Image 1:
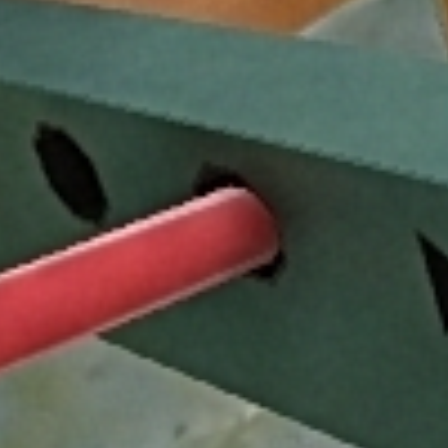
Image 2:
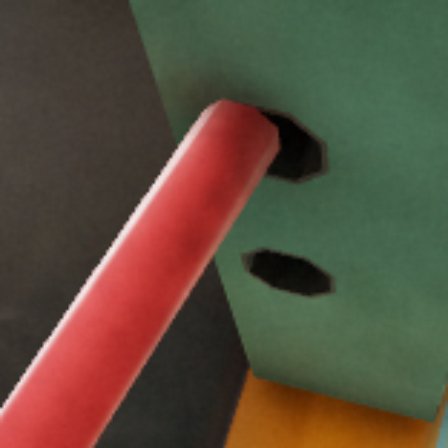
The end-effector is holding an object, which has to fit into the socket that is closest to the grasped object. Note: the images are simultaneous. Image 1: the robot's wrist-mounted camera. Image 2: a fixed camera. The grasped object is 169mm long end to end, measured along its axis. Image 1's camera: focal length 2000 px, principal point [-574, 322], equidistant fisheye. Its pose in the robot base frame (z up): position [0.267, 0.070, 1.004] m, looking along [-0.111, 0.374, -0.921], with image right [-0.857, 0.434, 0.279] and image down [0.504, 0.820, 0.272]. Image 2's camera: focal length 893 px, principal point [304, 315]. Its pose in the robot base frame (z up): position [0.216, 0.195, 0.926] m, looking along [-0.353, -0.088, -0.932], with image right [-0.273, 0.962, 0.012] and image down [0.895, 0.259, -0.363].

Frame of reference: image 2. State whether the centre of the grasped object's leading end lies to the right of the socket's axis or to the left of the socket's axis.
Left
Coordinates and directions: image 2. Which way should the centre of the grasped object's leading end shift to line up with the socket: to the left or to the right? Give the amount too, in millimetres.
3 mm right
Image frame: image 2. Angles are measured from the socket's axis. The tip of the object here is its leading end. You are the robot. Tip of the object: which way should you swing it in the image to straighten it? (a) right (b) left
b
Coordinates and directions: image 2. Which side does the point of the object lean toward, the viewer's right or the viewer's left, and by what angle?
The viewer's right, 8°
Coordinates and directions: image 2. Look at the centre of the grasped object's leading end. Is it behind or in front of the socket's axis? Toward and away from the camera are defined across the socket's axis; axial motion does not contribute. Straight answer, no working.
In front
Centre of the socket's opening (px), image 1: [239, 224]
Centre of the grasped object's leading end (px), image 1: [253, 222]
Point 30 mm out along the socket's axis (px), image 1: [29, 364]
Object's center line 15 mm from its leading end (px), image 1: [145, 274]
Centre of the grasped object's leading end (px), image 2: [244, 125]
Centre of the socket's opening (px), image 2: [267, 145]
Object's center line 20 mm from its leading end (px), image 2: [159, 275]
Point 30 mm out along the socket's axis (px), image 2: [183, 384]
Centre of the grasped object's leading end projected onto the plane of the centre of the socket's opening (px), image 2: [247, 117]
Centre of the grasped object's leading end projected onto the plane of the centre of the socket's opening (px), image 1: [260, 217]
